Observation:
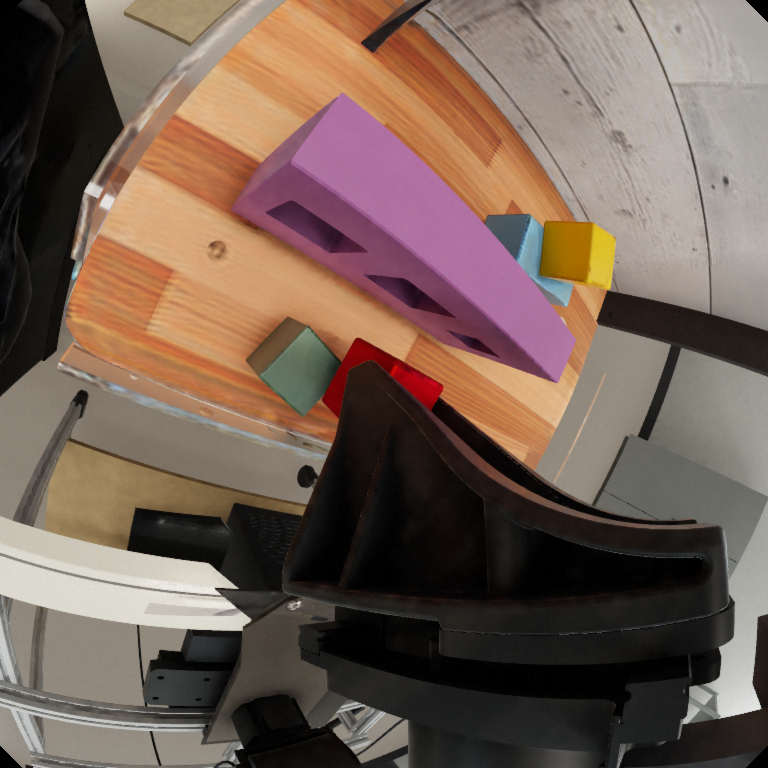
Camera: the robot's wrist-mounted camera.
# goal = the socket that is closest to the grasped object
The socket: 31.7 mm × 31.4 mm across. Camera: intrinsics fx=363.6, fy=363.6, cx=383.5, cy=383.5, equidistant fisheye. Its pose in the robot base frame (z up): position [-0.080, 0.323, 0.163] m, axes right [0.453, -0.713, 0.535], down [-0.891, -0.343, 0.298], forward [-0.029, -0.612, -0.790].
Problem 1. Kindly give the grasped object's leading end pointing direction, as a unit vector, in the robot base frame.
[1.00, 0.00, 0.08]
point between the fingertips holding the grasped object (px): (389, 377)
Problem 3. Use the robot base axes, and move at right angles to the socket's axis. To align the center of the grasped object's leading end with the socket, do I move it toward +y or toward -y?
+y
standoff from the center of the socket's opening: 25.9 mm
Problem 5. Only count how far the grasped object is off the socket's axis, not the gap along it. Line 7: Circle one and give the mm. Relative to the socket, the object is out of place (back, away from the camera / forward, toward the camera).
Forward, toward the camera, 6.0 mm
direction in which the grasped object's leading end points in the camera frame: [0.49, -0.87, -0.09]
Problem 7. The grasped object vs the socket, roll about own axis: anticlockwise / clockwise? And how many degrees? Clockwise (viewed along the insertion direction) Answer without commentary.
clockwise, 3.4 degrees
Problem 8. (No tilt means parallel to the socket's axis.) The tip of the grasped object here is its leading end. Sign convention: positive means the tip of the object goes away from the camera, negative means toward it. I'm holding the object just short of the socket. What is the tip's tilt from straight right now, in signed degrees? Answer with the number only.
-3.6
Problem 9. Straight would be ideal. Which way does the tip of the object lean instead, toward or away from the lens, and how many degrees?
Toward the lens, 3.6°
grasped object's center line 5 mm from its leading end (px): (394, 371)
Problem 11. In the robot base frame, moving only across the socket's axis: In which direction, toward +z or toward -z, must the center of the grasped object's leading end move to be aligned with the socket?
-z
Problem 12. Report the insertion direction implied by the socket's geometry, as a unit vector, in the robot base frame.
[1.00, 0.00, 0.00]
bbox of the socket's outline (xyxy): [361, 273, 457, 318]
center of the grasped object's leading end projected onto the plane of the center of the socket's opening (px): (430, 302)
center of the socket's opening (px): (408, 295)
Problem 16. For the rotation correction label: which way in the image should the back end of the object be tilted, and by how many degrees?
Right, 2.4°
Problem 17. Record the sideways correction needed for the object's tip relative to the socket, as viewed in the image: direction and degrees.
Left, 2.4°
